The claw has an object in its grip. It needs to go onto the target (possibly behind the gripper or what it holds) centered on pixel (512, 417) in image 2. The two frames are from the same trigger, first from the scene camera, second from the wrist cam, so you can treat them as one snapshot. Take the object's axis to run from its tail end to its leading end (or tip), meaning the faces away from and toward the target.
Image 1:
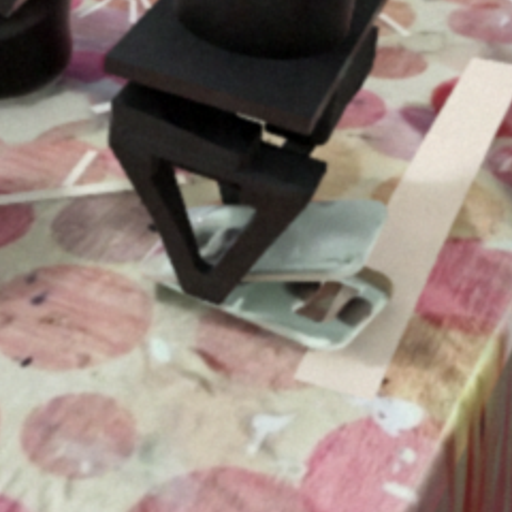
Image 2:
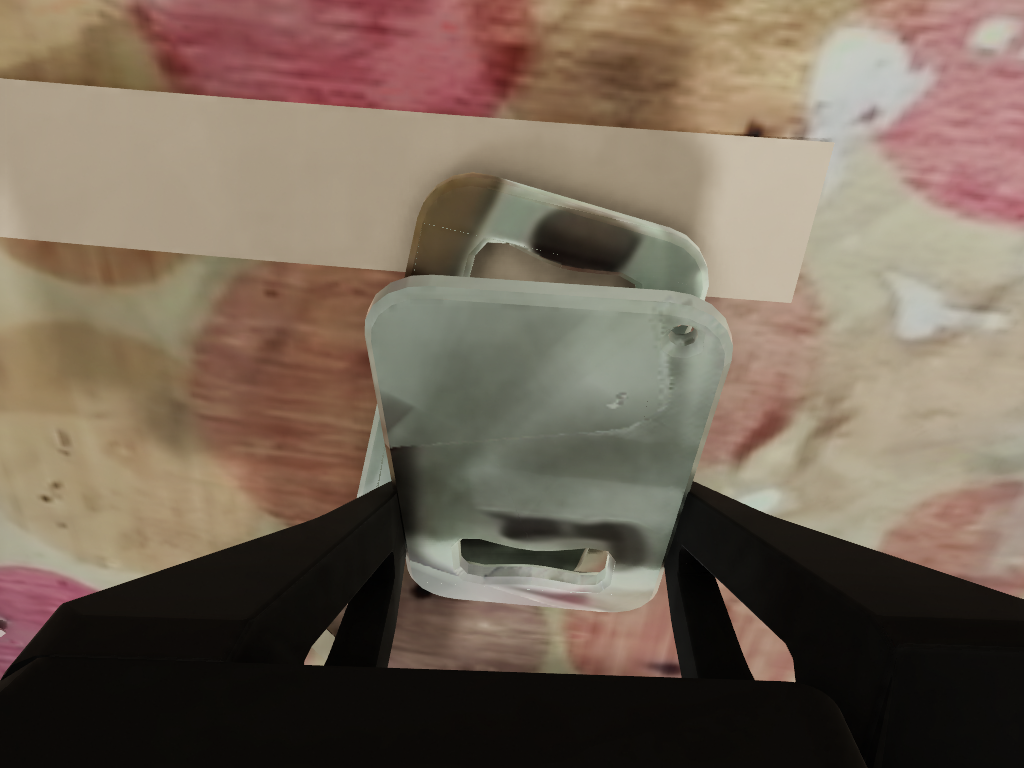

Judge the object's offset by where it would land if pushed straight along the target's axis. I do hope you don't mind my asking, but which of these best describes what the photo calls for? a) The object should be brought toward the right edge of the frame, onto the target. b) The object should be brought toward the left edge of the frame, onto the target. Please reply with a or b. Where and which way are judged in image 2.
b
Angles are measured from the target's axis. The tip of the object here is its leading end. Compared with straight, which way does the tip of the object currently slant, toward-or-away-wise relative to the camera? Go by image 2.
Toward the camera
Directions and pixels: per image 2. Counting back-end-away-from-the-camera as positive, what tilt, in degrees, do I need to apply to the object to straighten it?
-16 degrees
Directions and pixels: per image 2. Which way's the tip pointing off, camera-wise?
Toward the camera.
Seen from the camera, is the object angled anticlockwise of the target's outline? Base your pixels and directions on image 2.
Yes
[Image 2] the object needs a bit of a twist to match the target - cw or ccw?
cw
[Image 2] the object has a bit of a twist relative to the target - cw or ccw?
ccw
